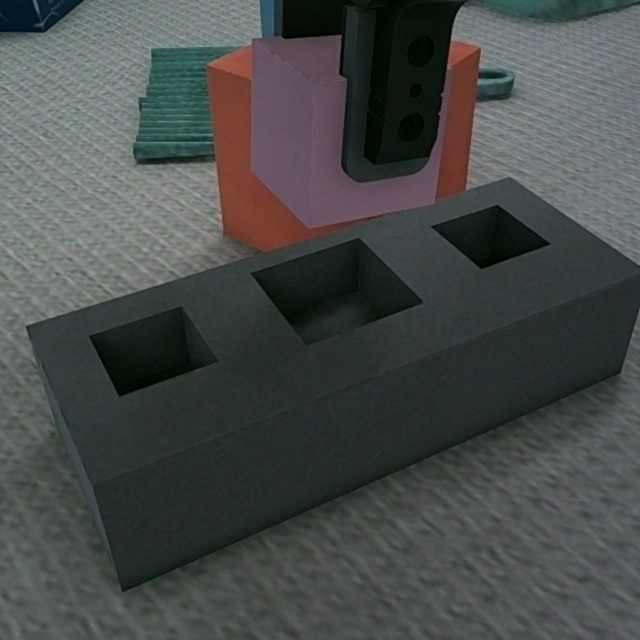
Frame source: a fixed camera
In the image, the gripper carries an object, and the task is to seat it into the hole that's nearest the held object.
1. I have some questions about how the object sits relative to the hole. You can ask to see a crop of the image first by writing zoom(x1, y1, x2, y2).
zoom(120, 10, 510, 400)
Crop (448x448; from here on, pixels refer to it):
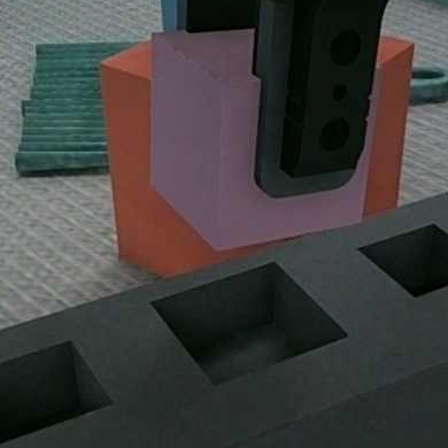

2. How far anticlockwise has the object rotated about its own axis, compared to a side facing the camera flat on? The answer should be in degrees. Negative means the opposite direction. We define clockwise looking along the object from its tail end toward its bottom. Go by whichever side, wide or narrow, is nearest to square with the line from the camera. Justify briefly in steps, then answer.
Across its bottom, its midline runs from (180, 215) to (322, 191)
Square to the camera, that would run from (173, 197) to (334, 208)
So it's rolled about 30° anticlockwise
Final answer: 30

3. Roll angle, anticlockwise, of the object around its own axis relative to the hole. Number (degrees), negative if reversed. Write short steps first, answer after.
Across its bottom, its midline runs from (180, 215) to (322, 191)
Matched to the hole, that would run from (181, 216) to (321, 190)
So it's rolled about 2° clockwise
Final answer: -2

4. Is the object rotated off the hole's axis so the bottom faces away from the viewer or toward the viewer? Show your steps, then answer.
If it were straight, the object would be seen about 60° from end-on
It's seen about 65° from end-on
Its tail end leans 65 - 60 = 5° away from the viewer, so its bottom points toward the viewer
Final answer: Toward

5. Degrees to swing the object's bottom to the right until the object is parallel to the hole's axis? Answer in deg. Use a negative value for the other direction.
3

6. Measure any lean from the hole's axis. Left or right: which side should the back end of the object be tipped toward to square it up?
Left

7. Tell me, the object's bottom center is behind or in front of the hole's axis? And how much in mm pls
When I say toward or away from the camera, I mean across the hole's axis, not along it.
In front, 4.1 mm

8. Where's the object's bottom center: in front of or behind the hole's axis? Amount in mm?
In front, 4.1 mm

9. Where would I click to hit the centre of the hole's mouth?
(247, 318)

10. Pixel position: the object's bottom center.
(253, 203)

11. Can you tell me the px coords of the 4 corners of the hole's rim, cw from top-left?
(146, 301), (274, 261), (352, 335), (214, 385)

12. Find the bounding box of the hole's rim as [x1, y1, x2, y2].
[146, 261, 352, 385]

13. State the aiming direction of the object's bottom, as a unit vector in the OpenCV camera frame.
[-0.05, 0.83, 0.56]

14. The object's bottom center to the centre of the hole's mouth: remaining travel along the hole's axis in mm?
34.9 mm

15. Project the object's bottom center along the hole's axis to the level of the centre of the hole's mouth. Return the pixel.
(253, 328)
